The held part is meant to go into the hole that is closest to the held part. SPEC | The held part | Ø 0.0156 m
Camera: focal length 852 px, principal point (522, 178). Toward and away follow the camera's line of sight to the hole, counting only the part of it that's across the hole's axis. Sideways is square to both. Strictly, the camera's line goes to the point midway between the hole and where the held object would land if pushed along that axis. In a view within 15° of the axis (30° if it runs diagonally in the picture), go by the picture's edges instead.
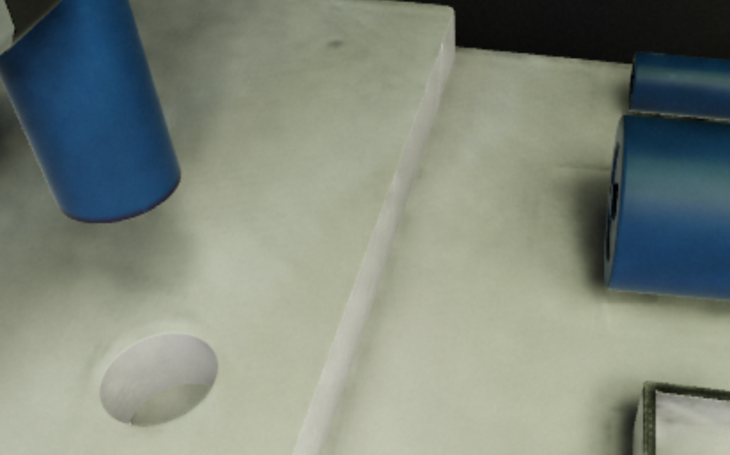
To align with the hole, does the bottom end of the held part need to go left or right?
left
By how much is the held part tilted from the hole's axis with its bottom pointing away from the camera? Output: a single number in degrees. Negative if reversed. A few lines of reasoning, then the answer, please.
If it were straight, the held part would be seen about 52° from end-on
It's seen about 54° from end-on
Its top leans 54 - 52 = 2° away from the camera, so its bottom points towards the camera
Answer: -2
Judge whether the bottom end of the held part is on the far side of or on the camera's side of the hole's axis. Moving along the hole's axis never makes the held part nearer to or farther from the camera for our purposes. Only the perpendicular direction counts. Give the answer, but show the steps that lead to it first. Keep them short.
Bottom at (120, 186), hole at (159, 376)
Gap along the axis ≈ 32.9 mm
Pushed straight in, it lands at (176, 341)
Its miss has a component of 26.4 px away from the camera
Scale that way ≈ 4.84 px/mm
Offset = 26.4 / 4.84 = 5.5 mm
Answer: far side
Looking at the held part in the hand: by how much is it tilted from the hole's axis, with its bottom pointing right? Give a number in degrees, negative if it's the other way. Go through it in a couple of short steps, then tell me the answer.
Bottom at (120, 186)
20 mm back along its center line: (72, 57)
If it were straight, that would be at (74, 59)
The difference has a component of 1.2 px left
At about 9.33 px/mm, that's 1.2 / 9.33 = 0.1 mm
Its top leans asin(0.1 / 20) = 0° that way
Answer: 0
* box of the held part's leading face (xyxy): [56, 150, 182, 226]
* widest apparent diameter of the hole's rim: 123 px
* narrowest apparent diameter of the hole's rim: 84 px
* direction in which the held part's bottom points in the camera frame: [-0.02, 0.77, 0.64]
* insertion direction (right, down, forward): [-0.04, 0.75, 0.66]
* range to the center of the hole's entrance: 14.5 cm
